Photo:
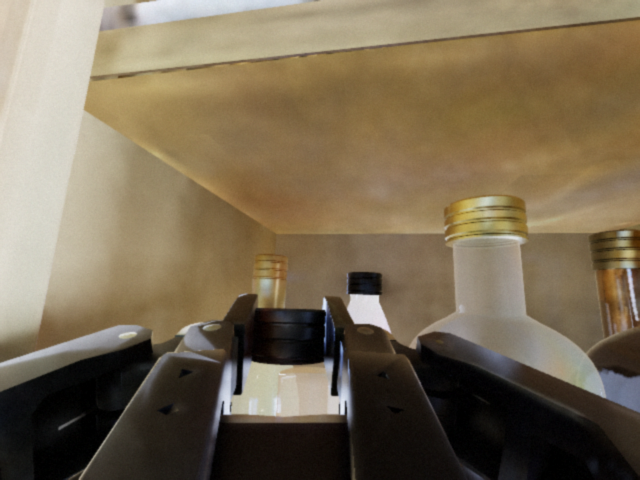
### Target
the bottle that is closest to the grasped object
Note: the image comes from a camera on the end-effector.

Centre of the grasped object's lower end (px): (288, 359)
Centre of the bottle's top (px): (311, 374)
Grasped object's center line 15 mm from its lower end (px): (290, 319)
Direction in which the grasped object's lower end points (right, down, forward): [-0.03, 0.97, -0.24]
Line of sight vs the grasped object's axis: 82 deg
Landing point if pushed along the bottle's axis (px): (287, 374)
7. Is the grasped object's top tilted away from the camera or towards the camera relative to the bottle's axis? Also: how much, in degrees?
Away, 4 deg
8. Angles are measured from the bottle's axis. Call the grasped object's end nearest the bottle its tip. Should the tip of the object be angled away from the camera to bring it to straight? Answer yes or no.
yes
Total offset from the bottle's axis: 9.2 mm
